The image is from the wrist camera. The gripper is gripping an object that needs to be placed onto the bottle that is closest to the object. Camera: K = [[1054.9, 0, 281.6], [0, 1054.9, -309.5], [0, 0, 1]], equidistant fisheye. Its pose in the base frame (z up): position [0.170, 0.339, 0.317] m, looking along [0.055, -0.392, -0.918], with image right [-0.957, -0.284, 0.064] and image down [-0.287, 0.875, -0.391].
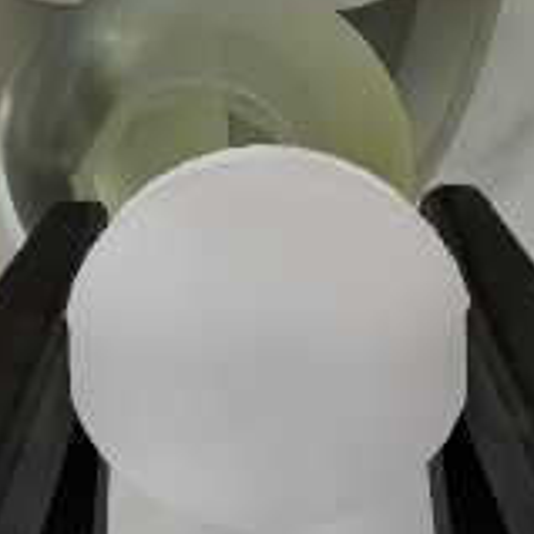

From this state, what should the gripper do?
Swing the object's rear end 4.1 degrees toward the top of the picture, pivoting on its leading end. Move the object 6.6 mm to the left and 8.6 mm toward the top of the picture. Then slide it straight on.
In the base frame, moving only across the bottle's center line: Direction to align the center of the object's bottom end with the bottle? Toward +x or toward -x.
+x
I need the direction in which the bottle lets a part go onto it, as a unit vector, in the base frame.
[0.00, 0.00, -1.00]
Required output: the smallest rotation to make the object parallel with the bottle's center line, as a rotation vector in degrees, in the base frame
[4, -1, 0]
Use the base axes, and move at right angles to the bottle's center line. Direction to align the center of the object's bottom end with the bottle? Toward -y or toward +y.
-y
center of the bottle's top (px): (193, 201)
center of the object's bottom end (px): (267, 320)
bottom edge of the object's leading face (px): (267, 482)
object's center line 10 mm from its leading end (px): (270, 353)
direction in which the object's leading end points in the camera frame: [-0.03, 0.32, 0.95]
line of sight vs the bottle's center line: 4.8 degrees
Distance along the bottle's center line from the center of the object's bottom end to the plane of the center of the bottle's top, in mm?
Can't tell exactly when looking along the axis: probably 13 to 26 mm. A side view would settle it.
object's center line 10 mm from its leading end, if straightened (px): (274, 344)
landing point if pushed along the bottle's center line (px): (256, 280)
